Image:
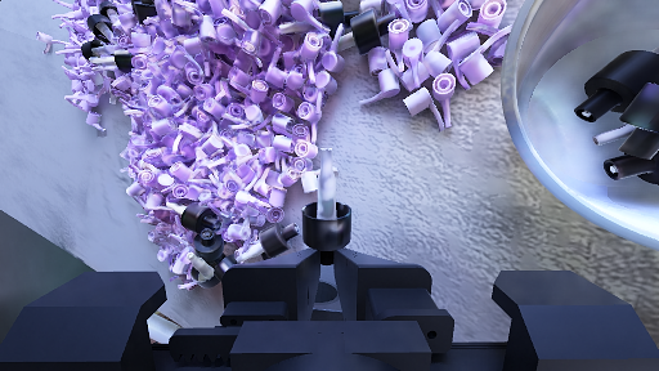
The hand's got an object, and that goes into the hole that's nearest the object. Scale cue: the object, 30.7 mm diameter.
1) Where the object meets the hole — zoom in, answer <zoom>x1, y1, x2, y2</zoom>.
<zoom>160, 61, 470, 371</zoom>
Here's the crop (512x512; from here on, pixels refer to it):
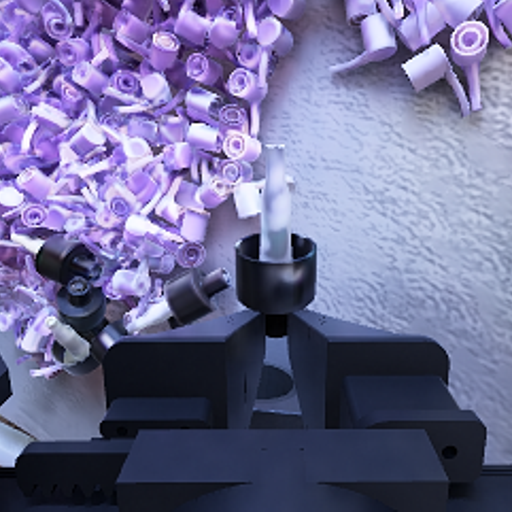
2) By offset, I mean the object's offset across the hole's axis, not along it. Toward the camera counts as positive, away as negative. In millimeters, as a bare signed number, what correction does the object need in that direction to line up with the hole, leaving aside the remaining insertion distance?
-16.2
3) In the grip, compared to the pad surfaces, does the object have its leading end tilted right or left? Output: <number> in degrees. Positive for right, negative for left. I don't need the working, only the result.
0
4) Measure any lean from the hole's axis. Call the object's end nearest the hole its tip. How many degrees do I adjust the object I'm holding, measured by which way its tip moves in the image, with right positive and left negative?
-6°
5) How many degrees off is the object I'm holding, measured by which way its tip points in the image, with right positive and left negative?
6°
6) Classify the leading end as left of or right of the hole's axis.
right
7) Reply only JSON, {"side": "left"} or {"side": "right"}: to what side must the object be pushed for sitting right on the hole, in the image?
{"side": "left"}
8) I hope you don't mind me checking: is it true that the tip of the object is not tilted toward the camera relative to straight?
Yes
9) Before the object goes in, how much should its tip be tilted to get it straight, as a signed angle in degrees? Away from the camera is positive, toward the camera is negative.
-14°
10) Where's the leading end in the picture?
(276, 327)
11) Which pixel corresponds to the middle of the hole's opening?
(258, 379)
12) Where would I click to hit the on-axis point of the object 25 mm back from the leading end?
(276, 270)
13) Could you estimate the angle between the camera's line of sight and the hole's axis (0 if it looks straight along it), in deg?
63
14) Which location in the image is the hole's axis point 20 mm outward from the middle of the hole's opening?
(263, 335)
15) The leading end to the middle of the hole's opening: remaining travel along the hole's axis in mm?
30.0 mm
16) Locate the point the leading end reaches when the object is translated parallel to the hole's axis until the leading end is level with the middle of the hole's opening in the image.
(268, 400)
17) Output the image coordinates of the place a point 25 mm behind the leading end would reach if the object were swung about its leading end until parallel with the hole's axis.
(283, 265)
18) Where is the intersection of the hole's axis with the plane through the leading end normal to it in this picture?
(265, 313)
